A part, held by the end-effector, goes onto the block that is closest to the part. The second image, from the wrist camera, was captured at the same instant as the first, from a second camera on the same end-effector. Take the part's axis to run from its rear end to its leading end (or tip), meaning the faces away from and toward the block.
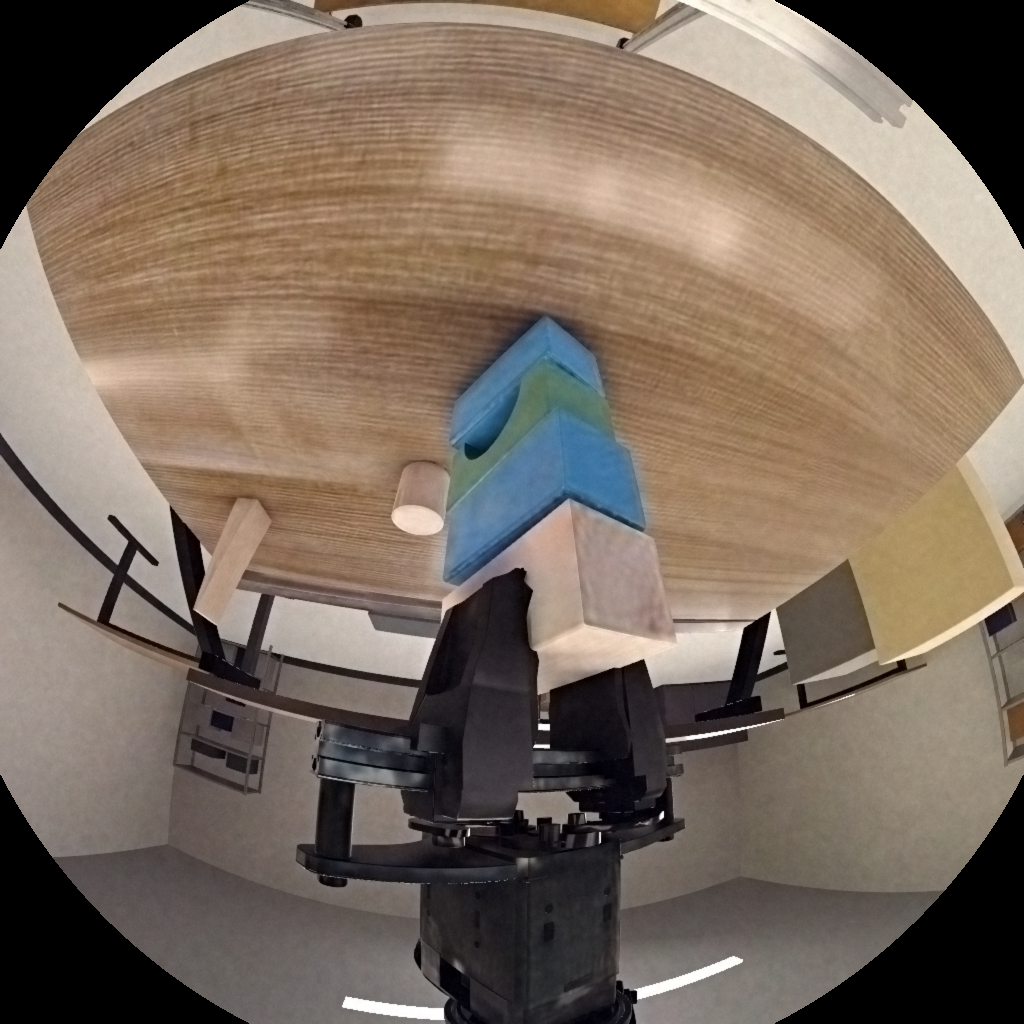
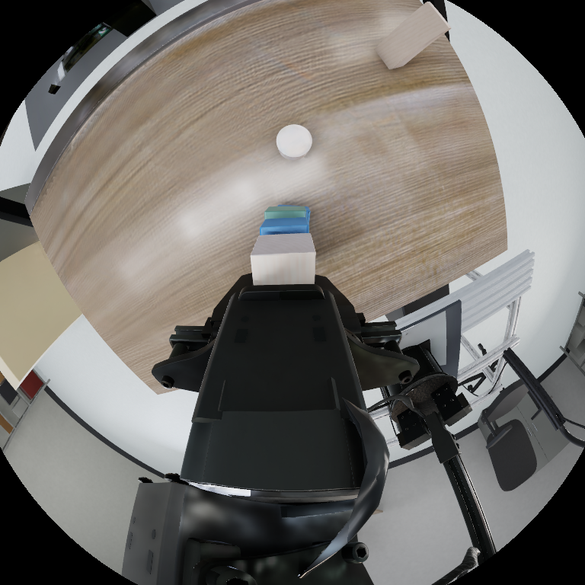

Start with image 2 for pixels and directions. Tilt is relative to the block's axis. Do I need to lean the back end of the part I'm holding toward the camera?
Yes.

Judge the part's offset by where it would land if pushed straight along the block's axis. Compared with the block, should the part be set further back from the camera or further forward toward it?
Further forward

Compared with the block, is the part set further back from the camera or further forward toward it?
Further back

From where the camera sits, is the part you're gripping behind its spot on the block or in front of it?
Behind
